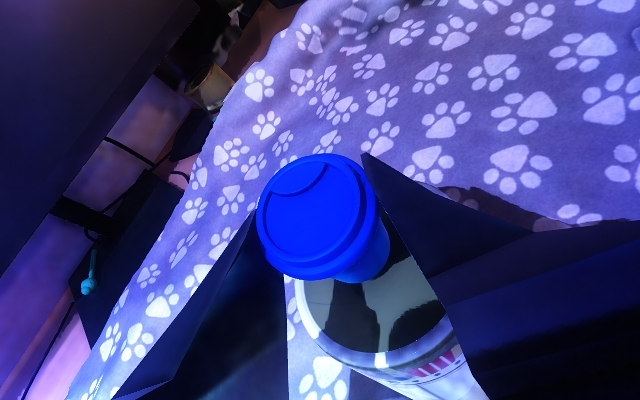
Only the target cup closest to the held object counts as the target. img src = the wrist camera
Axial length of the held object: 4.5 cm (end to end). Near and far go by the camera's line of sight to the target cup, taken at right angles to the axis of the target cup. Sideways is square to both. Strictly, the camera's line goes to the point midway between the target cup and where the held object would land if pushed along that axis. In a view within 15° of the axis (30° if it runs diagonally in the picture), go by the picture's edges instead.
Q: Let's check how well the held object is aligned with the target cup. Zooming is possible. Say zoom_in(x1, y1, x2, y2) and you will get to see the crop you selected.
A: zoom_in(200, 50, 550, 400)
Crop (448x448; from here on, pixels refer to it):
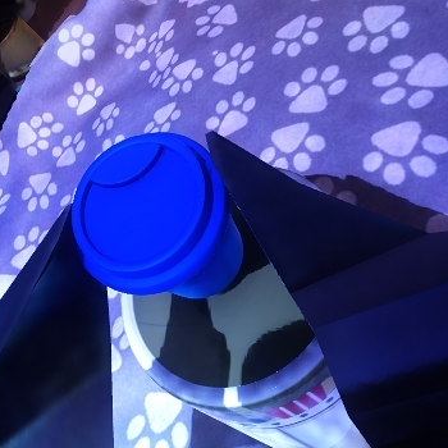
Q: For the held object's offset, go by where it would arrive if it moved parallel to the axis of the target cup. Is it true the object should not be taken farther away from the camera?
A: Yes
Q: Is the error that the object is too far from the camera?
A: Yes
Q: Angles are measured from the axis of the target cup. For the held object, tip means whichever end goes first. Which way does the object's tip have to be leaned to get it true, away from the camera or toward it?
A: Toward
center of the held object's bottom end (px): (199, 253)
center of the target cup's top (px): (221, 271)
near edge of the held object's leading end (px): (234, 281)
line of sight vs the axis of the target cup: 34°
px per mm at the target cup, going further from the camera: 2.8
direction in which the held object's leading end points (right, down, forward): [0.40, 0.38, 0.83]
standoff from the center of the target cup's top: 7.8 mm
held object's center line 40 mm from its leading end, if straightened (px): (117, 190)
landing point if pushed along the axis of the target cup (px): (211, 263)
